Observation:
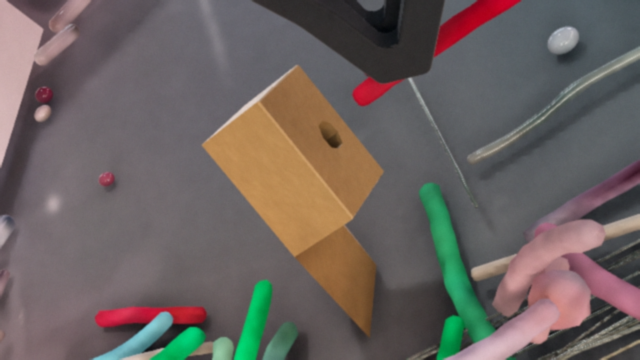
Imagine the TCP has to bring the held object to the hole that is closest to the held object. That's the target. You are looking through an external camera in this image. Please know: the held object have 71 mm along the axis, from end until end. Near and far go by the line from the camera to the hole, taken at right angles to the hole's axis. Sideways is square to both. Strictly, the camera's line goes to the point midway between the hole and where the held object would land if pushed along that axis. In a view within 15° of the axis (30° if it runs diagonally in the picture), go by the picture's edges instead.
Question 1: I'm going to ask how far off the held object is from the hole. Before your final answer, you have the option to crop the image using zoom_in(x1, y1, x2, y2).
zoom_in(280, 30, 420, 170)
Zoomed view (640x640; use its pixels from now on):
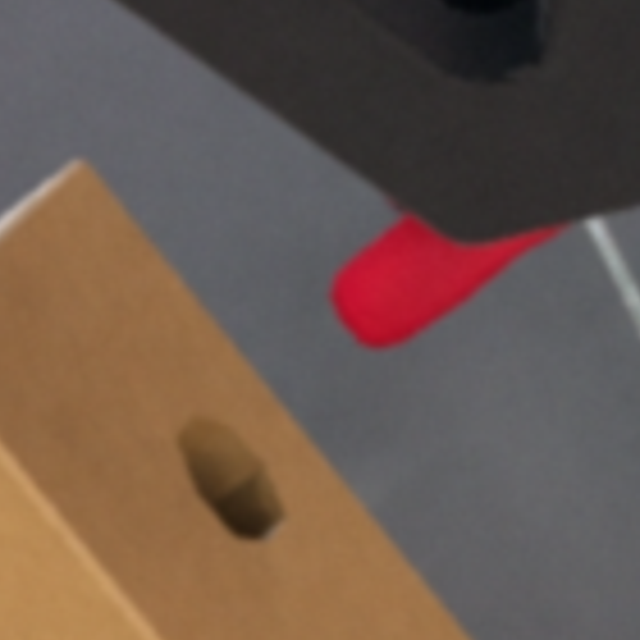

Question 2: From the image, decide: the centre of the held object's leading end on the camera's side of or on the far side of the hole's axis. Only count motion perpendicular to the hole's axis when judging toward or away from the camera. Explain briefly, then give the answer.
Leading end at [348, 320], hole at [232, 480]
Gap along the axis ≈ 14.4 mm
Pushed straight in, it lands at [178, 443]
Its miss has a component of 22.0 px towards the camera
Scale that way ≈ 7.77 px/mm
Offset = 22.0 / 7.77 = 2.8 mm
Final answer: camera's side

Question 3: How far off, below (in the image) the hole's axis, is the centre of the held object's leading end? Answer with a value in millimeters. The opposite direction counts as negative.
-3.8

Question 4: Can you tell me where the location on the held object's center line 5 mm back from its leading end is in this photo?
[412, 277]

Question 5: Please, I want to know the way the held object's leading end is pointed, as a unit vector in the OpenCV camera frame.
[-0.74, 0.47, 0.48]

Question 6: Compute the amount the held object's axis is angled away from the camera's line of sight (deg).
65 deg

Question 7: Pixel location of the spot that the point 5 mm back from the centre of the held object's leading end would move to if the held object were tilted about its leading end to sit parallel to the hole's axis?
[410, 275]
